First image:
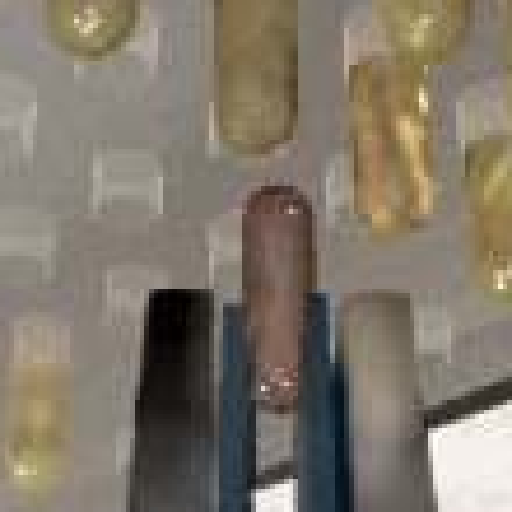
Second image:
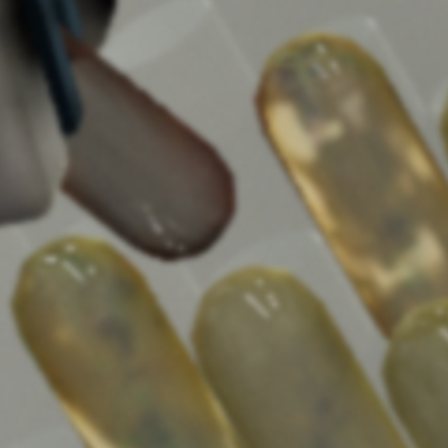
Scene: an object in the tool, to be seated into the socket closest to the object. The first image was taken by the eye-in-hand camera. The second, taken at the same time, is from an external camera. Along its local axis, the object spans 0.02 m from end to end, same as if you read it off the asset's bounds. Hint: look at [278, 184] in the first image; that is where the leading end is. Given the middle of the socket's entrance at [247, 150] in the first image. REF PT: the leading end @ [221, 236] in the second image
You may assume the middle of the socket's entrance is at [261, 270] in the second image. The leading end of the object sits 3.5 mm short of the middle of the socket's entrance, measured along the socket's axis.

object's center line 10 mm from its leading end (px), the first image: [278, 301]
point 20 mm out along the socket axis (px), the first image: [248, 360]
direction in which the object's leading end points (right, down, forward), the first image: [-0.01, -0.95, 0.32]
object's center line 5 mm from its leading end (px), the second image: [140, 171]
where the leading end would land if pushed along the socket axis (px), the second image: [256, 295]
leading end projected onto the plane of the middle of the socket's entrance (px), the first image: [277, 150]
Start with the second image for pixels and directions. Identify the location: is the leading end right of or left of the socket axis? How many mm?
1 mm left
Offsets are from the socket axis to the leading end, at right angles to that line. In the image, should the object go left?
No
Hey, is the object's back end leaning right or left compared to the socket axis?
left
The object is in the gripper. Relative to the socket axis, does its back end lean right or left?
left
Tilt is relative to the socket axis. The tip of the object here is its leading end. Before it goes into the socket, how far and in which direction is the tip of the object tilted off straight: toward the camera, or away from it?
8° toward the camera
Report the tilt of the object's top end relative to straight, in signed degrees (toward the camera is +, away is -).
-8°
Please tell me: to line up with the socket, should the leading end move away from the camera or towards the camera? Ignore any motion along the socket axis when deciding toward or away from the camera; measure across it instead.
away
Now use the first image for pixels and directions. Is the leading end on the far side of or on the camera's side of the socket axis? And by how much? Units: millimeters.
0 mm
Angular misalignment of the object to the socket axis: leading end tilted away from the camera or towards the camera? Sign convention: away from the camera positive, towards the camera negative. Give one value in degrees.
-21
